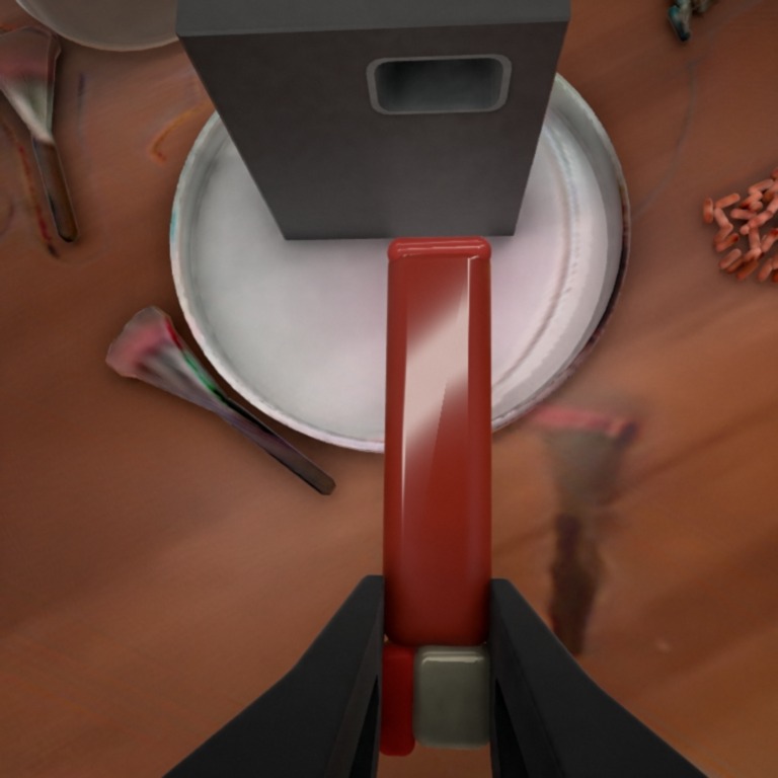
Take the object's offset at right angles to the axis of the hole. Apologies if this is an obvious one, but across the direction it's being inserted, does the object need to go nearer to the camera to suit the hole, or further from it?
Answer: nearer
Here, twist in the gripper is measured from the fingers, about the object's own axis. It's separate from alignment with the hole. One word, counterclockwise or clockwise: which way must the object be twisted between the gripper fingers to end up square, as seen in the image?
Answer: clockwise
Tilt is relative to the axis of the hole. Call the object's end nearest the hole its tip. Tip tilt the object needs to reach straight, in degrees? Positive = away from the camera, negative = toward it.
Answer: +3°
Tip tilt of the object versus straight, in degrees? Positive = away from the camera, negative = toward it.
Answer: -3°
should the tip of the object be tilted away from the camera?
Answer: yes
